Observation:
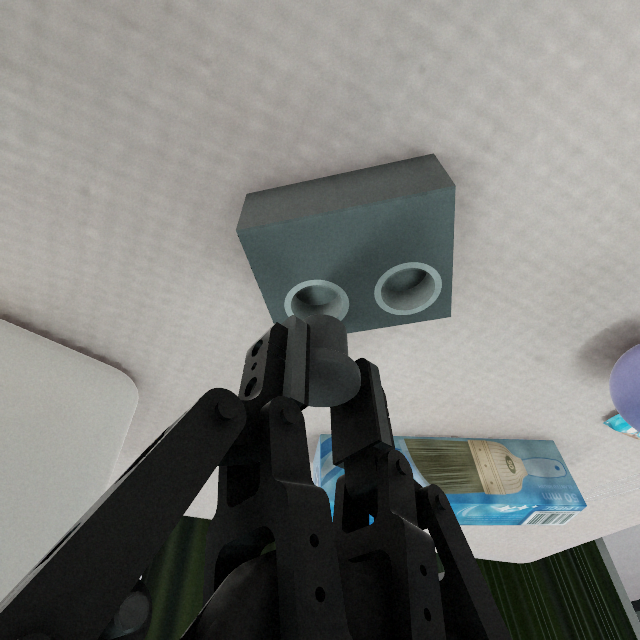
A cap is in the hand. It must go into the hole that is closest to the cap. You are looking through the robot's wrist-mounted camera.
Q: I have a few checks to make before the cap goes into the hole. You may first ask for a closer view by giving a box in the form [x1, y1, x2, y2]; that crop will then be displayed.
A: [190, 230, 390, 430]
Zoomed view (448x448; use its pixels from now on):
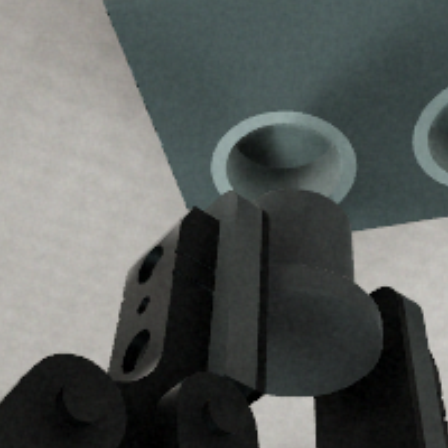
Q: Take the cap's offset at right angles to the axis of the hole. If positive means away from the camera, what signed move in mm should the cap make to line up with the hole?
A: +2 mm
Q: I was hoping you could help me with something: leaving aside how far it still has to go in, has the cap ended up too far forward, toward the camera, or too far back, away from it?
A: forward
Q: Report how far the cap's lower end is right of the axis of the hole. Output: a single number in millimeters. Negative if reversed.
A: 2
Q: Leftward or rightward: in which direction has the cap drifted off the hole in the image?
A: Rightward
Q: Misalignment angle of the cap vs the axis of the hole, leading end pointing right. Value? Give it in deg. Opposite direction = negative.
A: 2.9
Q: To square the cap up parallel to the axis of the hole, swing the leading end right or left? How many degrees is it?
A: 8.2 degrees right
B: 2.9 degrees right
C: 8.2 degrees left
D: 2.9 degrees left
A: D
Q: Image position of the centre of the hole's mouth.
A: [284, 169]
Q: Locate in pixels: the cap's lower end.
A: [294, 226]
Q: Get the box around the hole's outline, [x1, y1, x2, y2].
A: [225, 123, 342, 212]
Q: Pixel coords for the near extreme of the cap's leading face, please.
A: [293, 184]
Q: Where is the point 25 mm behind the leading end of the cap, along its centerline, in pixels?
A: [289, 336]
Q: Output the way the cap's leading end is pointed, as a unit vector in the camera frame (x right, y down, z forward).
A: [0.03, -0.71, 0.70]
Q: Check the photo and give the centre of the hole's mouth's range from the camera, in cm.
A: 17.1 cm
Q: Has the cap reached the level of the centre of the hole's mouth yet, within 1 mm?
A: No
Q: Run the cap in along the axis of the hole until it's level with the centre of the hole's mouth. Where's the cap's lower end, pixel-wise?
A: [292, 163]
